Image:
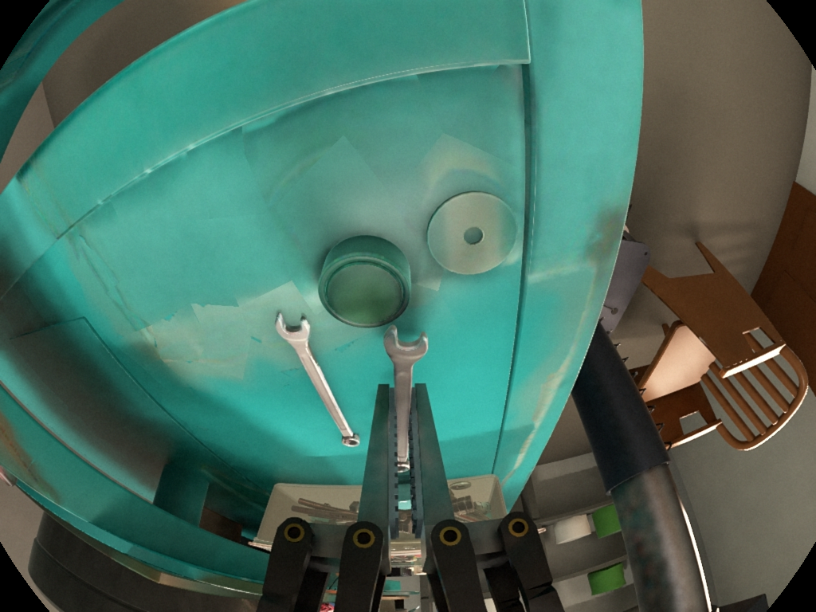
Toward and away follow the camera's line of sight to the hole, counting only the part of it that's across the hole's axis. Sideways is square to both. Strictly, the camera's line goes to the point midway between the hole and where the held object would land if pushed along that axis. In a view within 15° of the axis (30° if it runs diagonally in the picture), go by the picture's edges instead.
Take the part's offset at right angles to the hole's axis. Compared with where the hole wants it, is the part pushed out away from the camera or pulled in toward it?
Pushed out
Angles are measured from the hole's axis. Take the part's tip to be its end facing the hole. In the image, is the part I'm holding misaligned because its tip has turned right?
No
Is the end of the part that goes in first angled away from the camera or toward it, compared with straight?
away
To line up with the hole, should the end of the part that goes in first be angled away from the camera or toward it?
toward
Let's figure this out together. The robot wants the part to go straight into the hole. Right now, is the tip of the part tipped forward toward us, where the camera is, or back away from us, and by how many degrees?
Back away from us, 4 degrees.
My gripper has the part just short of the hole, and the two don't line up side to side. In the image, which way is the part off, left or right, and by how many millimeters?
Right, 1.3 mm
